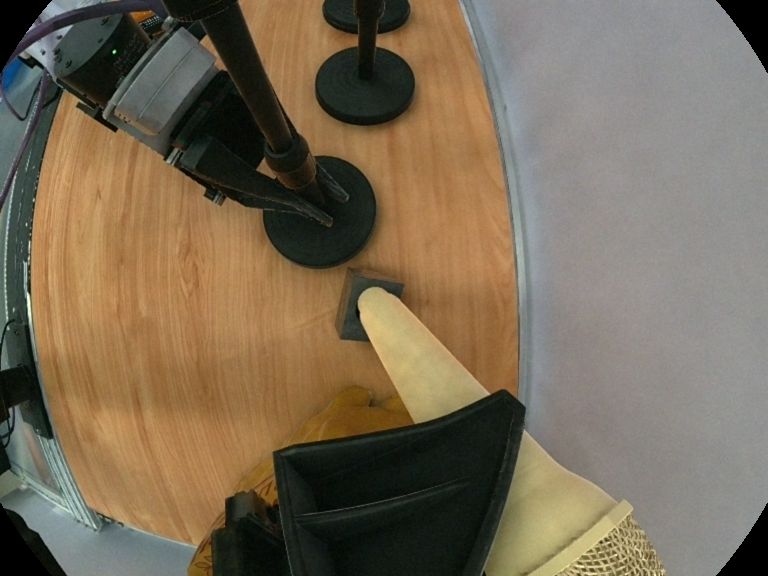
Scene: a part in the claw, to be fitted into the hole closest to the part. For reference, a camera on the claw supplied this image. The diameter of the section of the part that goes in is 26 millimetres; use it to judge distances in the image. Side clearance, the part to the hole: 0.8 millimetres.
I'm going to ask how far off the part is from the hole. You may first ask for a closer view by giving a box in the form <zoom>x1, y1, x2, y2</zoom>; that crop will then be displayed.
<zoom>310, 220, 440, 350</zoom>
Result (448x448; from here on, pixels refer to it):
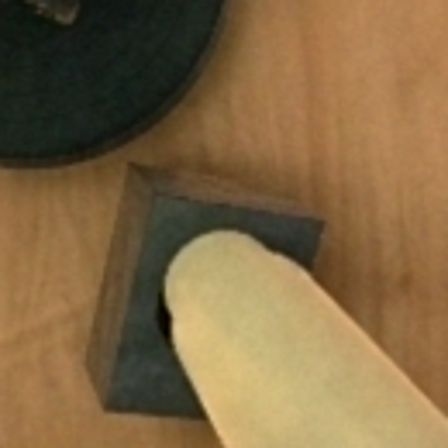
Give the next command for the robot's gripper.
Move the part 8.2 mm toward the bottom of the picture. Then push it straight in.
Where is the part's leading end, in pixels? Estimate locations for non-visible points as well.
(218, 282)
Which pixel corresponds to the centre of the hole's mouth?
(214, 308)
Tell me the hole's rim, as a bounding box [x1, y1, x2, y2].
[156, 252, 271, 362]
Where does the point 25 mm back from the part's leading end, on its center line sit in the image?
(252, 330)
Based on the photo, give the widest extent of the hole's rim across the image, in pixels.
120
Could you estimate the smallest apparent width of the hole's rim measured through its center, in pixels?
105
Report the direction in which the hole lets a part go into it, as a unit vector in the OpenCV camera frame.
[-0.32, -0.32, 0.89]
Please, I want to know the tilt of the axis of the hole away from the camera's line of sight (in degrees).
28
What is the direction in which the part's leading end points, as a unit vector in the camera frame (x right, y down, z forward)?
[-0.31, -0.35, 0.89]
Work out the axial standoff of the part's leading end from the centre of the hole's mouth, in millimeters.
4.3
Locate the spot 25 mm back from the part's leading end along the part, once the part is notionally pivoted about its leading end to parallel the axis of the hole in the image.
(254, 326)
